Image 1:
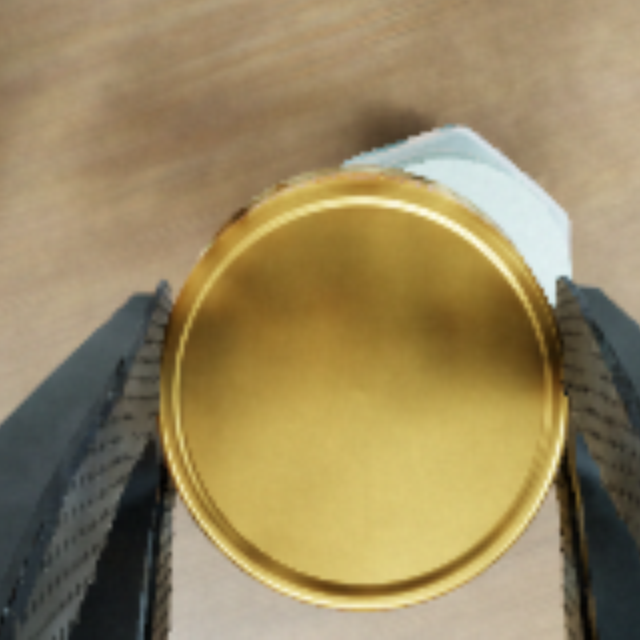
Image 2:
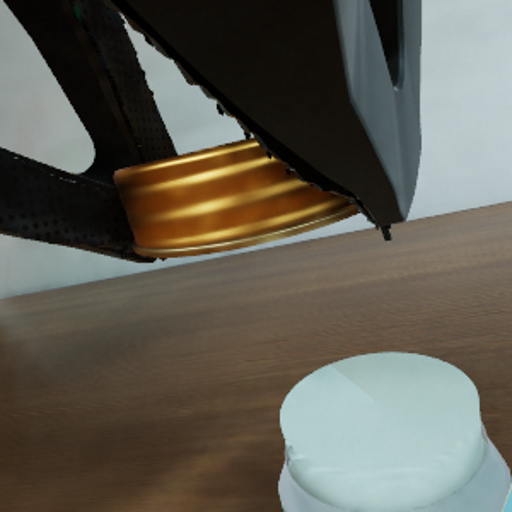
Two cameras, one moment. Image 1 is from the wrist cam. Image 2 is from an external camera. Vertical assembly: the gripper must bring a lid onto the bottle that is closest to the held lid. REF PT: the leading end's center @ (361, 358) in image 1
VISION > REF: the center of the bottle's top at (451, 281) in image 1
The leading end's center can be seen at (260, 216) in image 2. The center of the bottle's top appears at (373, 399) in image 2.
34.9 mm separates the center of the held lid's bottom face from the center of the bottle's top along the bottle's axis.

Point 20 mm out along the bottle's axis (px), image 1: (466, 310)
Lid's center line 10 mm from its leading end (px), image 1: (362, 386)
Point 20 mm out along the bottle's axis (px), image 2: (355, 295)
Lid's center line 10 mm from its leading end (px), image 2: (245, 151)
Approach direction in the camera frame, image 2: [0.22, 0.90, 0.37]
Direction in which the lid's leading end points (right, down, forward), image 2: [0.21, 0.90, 0.39]
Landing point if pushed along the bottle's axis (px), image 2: (305, 400)
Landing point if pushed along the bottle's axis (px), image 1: (362, 295)
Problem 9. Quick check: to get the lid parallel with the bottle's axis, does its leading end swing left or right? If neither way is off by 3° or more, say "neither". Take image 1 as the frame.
neither
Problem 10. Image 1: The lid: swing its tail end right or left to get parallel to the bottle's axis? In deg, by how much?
1° left
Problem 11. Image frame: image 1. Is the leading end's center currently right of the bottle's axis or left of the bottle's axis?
Left
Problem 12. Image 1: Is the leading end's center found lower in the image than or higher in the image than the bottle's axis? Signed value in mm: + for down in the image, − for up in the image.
2.0
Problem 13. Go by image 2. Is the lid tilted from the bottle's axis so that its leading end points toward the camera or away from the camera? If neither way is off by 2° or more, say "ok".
ok
